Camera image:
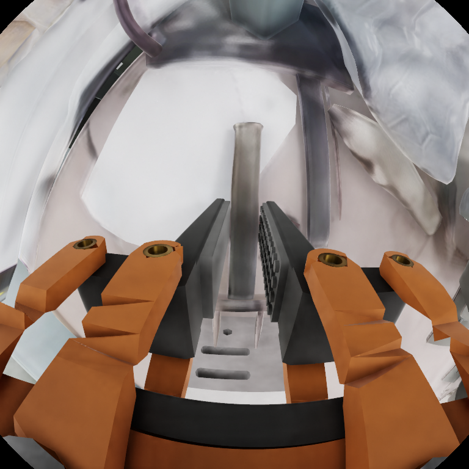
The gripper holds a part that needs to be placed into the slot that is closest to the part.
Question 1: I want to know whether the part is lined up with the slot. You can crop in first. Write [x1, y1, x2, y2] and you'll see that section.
[150, 170, 370, 390]
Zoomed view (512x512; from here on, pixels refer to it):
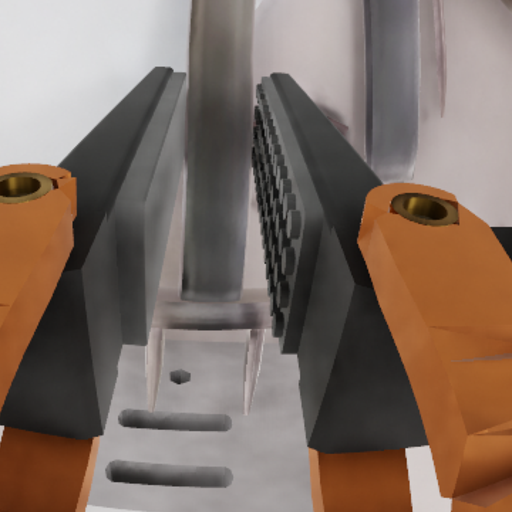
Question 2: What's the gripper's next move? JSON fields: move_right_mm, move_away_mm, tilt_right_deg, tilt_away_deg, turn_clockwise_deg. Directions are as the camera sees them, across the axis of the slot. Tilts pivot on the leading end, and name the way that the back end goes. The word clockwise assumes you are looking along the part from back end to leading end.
{"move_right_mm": -6.1, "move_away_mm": 0.7, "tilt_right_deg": -1, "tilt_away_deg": -14, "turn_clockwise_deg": 0}
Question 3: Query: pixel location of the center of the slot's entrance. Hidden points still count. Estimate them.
(174, 421)
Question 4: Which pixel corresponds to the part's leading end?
(198, 413)
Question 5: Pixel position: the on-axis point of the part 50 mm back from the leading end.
(208, 227)
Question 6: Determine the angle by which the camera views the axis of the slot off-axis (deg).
43 deg
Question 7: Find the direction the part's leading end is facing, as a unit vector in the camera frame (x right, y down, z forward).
[-0.04, 1.00, 0.03]
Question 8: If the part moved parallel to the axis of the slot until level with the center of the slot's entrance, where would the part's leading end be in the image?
(198, 423)
